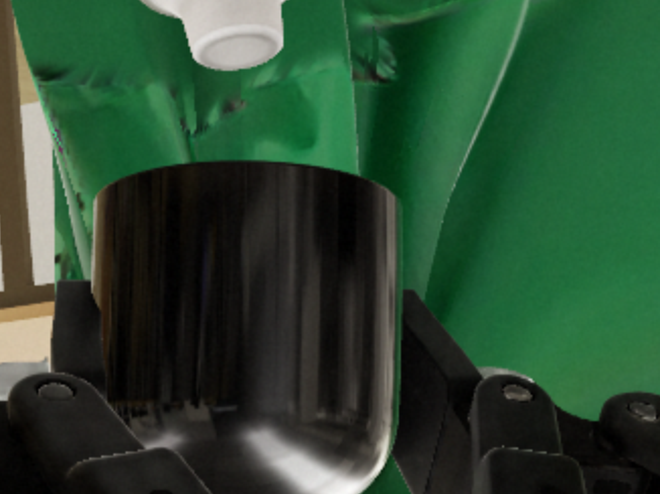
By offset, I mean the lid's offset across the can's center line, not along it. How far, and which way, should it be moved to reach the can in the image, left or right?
2.5 mm right
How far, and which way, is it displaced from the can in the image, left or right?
2.5 mm left
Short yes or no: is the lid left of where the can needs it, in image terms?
Yes
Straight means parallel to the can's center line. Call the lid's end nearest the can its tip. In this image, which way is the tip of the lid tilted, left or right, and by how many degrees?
Right, 8 degrees
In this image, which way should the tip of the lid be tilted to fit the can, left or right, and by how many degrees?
Left, 8 degrees
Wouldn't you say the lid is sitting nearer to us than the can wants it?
No
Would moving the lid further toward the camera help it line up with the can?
Yes
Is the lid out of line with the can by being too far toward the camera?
No
